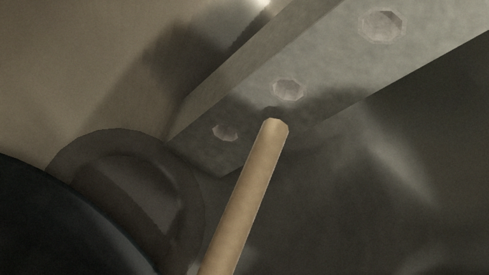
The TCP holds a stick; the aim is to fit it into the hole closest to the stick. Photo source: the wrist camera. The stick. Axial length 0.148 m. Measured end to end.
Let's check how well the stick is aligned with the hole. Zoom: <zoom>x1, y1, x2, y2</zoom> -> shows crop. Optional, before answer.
<zoom>230, 60, 370, 200</zoom>
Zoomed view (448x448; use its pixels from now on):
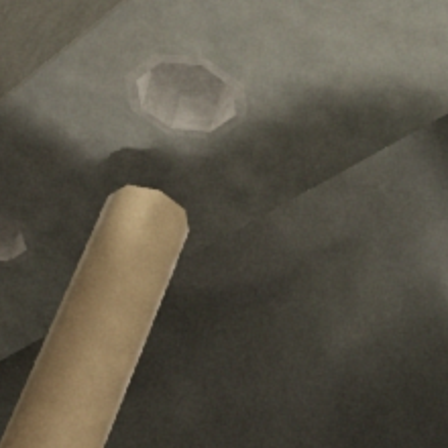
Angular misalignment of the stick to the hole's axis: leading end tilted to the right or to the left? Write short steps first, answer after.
Leading end at (148,213)
30 mm back along its center line: (65,413)
If it were straight, that would be at (89,419)
The difference has a component of 24.5 px to the left
At about 8.78 px/mm, that's 24.5 / 8.78 = 2.8 mm
Its rear end leans asin(2.8 / 30) = 5° that way, so its leading end points to the right
Answer: Right
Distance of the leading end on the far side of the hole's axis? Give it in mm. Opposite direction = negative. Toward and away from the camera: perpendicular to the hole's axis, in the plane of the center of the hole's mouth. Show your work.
Leading end at (148,213), hole at (186,97)
Gap along the axis ≈ 15.9 mm
Pushed straight in, it lands at (175,119)
Its miss has a component of 23.5 px further from the camera
Scale that way ≈ 5.01 px/mm
Offset = 23.5 / 5.01 = 4.7 mm
Answer: 4.7
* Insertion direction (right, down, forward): [0.26, -0.79, 0.55]
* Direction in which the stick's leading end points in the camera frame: [0.35, -0.77, 0.53]
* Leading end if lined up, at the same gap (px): (158,193)
